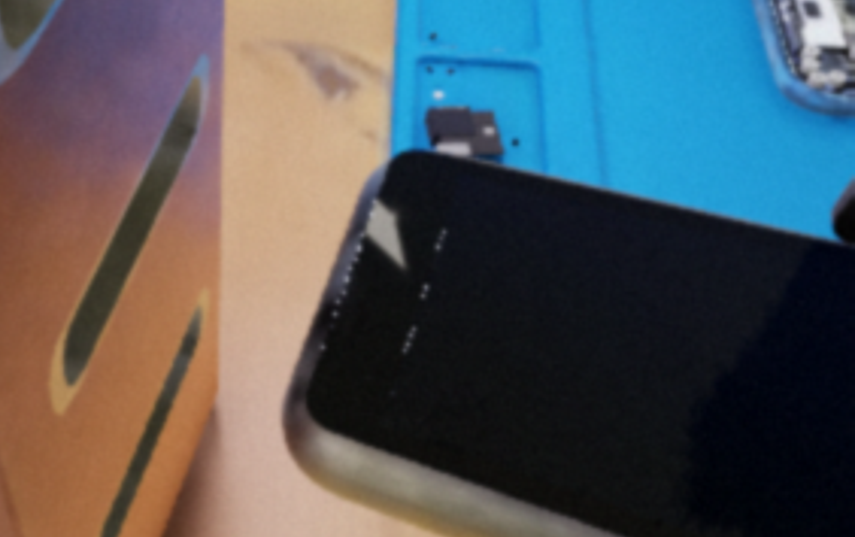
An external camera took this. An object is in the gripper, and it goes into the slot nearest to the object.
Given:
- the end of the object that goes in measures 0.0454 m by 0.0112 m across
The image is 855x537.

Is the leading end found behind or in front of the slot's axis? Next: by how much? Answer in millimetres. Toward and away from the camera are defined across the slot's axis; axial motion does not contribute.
0.4 mm behind

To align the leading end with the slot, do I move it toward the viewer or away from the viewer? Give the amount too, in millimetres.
0.4 mm toward

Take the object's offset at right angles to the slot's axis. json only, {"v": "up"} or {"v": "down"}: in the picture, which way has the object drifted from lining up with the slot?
{"v": "down"}

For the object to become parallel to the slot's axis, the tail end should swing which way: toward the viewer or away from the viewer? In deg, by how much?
1° away

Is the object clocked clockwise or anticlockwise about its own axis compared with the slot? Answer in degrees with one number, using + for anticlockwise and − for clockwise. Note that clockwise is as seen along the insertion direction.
0

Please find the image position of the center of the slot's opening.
[138, 221]

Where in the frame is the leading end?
[323, 291]

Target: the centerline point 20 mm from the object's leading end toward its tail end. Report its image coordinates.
[518, 349]

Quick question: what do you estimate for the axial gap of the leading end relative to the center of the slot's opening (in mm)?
22.6

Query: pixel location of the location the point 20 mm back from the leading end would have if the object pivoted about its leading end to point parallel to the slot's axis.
[518, 347]

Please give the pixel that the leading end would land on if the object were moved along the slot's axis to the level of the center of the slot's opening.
[135, 236]
